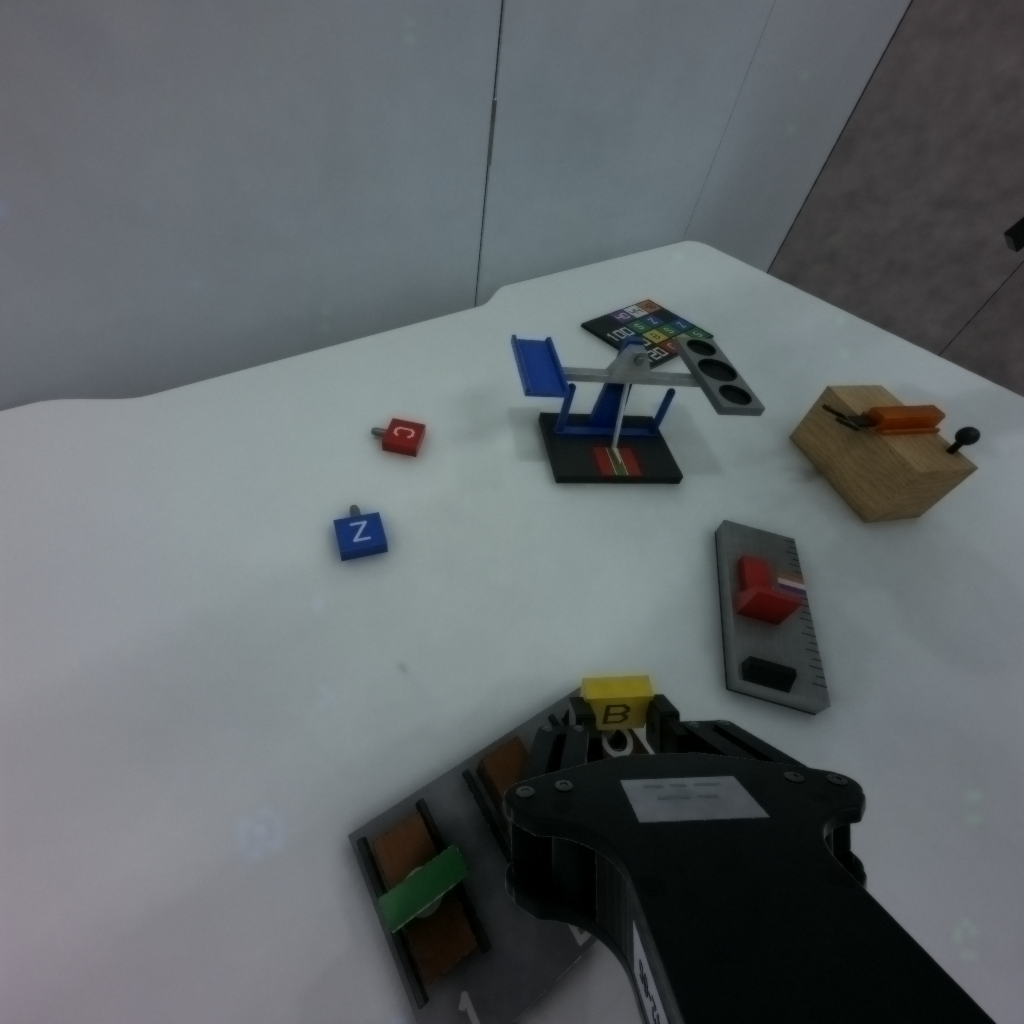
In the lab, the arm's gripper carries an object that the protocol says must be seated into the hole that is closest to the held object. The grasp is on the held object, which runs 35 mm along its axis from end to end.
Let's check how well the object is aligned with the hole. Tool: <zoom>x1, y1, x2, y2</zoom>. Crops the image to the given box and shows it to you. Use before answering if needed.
<zoom>550, 670, 650, 770</zoom>
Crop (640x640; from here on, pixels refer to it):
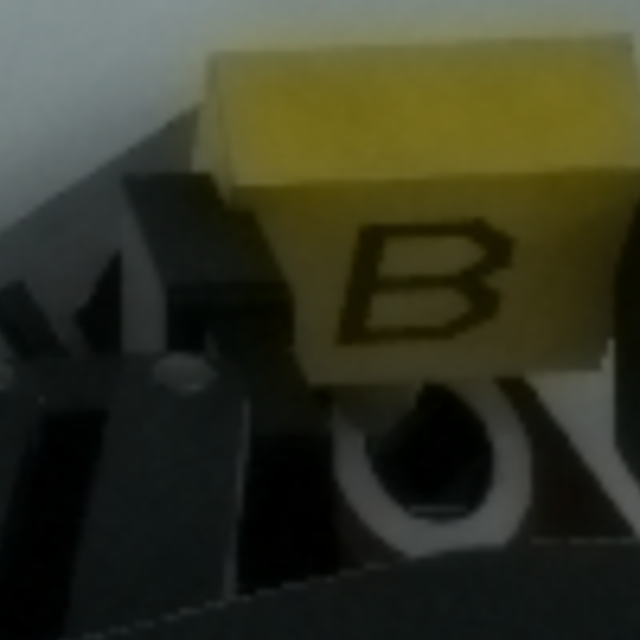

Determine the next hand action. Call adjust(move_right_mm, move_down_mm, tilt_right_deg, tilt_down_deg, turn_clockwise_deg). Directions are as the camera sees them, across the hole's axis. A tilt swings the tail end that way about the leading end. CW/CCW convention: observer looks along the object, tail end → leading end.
adjust(4.8, 2.3, 9, 11, 0)

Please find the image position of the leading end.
(367, 402)

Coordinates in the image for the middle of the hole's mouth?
(430, 451)

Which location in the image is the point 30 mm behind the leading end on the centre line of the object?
(425, 152)

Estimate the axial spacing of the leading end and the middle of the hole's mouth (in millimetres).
2.0 mm

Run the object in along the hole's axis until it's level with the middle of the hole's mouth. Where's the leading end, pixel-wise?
(357, 412)
